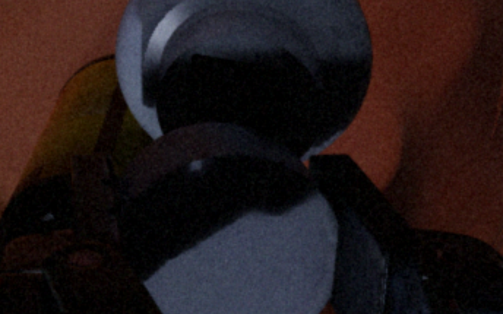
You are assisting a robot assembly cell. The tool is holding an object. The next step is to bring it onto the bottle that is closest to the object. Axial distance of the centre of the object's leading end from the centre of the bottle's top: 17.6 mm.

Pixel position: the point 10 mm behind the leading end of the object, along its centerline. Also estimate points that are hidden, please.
[219, 241]
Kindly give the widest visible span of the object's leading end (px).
197
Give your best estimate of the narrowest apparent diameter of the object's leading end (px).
173
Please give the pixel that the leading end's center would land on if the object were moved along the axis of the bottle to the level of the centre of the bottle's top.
[213, 165]
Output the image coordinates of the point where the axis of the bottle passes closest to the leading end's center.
[235, 153]
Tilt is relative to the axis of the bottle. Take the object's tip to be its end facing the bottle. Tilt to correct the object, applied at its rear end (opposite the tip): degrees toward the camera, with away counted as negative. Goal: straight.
-4°
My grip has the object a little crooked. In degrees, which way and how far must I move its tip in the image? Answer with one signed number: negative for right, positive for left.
-13°
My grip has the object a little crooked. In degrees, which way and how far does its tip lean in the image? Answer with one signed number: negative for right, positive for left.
13°
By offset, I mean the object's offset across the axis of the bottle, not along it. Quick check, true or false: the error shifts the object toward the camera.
False
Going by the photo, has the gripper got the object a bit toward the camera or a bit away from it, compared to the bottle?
A bit away from the camera, 13 mm.
